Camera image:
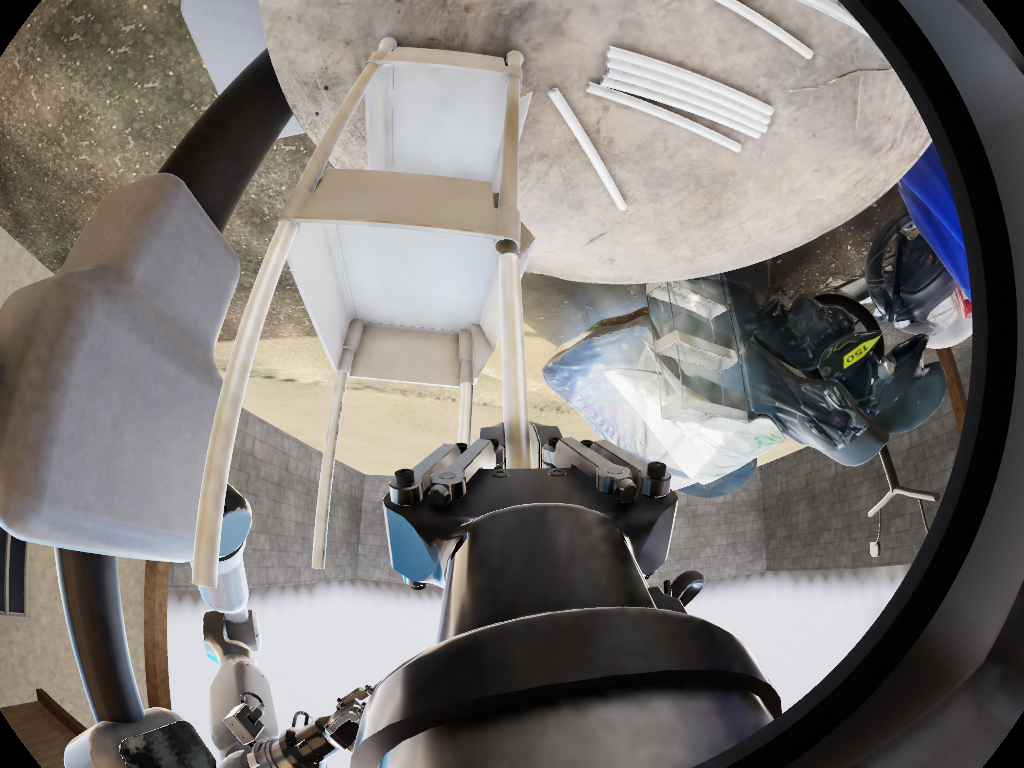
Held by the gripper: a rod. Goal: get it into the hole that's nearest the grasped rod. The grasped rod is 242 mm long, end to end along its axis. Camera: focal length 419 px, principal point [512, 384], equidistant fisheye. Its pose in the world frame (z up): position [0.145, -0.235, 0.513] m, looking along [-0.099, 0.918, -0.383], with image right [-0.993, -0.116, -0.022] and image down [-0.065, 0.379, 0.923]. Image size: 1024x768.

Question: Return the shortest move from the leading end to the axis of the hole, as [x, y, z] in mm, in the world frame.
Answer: [2.9, -9.5, 0.0]

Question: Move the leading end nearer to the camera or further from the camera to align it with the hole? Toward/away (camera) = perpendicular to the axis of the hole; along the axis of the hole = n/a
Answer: Nearer

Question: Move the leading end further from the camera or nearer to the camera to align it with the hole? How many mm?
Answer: Nearer, 9.7 mm

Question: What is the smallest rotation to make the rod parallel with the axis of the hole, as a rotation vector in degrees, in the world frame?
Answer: [-1, 3, 0]

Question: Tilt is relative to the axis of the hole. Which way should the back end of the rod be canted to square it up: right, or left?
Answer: It should be canted left.

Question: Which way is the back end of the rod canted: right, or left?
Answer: It's canted right.
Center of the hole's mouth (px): [506, 246]
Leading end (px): [509, 259]
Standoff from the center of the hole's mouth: 3.1 mm
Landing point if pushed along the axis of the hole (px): [509, 255]
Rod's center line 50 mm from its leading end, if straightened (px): [506, 320]
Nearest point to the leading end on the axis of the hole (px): [506, 250]
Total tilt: 3°
